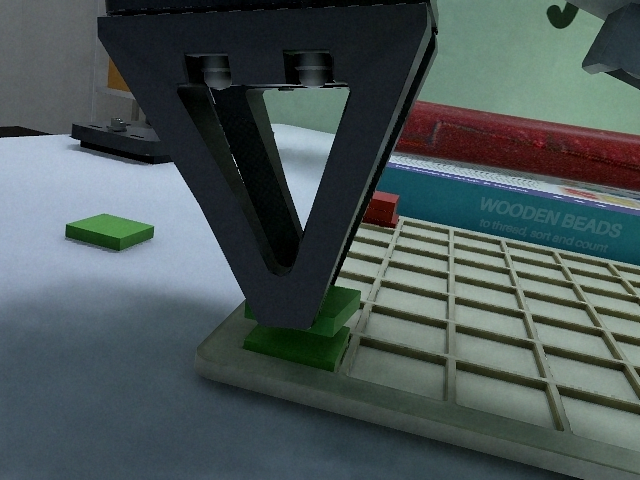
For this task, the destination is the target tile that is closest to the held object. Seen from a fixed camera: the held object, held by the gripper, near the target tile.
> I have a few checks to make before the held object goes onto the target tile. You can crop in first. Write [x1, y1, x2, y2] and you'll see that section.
[190, 230, 410, 450]
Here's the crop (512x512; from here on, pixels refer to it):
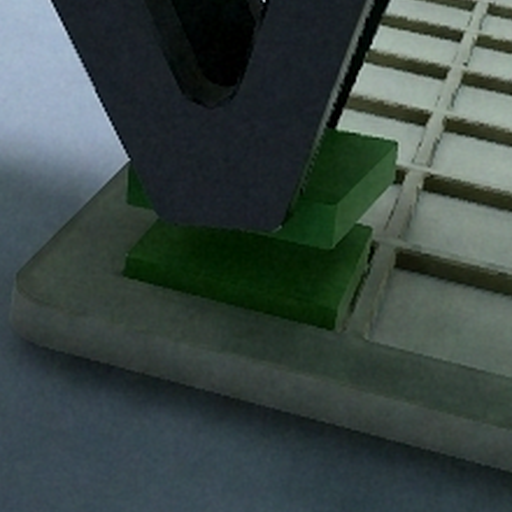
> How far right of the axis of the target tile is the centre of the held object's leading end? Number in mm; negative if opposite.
0.1
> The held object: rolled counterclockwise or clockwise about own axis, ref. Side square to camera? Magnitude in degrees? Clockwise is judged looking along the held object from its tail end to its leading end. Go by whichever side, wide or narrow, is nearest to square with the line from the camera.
19.6° clockwise
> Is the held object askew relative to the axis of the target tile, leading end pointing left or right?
right
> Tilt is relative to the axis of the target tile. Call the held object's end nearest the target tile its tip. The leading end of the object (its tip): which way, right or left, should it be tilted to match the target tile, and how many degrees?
Left, 4.5°
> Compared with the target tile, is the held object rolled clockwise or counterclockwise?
clockwise
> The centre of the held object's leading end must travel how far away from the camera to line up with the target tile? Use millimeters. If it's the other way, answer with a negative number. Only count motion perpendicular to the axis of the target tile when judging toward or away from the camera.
0.2
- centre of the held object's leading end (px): (265, 192)
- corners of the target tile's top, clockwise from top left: (187, 180), (375, 225), (338, 310), (123, 255)
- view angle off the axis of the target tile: 65.5°
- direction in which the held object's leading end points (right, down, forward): [-0.09, 0.97, 0.24]
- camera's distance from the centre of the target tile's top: 17.2 cm
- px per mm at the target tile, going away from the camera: 3.5
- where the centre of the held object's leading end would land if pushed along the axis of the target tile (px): (257, 240)
